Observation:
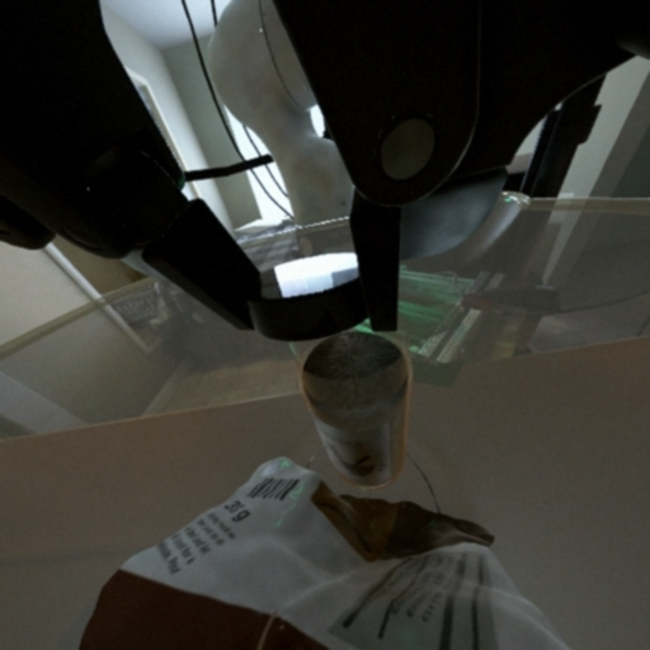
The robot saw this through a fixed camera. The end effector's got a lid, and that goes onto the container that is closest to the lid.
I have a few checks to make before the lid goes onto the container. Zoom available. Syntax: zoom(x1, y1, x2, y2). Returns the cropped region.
zoom(260, 260, 500, 500)
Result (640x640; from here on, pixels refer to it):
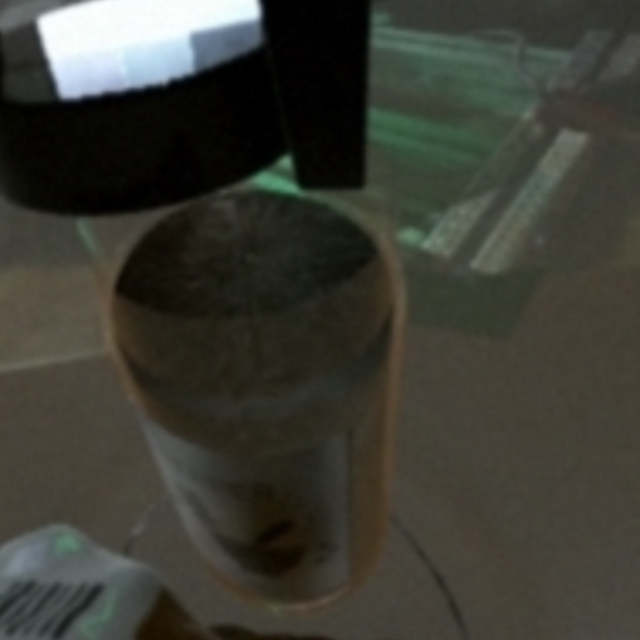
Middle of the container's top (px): (242, 269)
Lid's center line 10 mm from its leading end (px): (132, 48)
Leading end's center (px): (148, 119)
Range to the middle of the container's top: 7.8 cm
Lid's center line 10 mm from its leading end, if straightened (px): (130, 51)
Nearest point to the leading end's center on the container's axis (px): (221, 143)
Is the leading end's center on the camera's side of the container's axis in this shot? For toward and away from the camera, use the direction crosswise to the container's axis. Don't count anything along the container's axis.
No
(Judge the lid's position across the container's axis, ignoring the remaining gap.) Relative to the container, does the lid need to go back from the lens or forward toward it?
Forward toward the lens, 9.7 mm.
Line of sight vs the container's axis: 44°
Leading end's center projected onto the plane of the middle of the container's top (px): (178, 236)
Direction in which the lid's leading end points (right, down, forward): [0.18, 0.85, 0.50]
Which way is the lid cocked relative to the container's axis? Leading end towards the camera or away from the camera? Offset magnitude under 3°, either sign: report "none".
Towards
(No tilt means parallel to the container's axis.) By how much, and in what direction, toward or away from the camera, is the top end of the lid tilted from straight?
5° away from the camera
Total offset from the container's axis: 12.8 mm
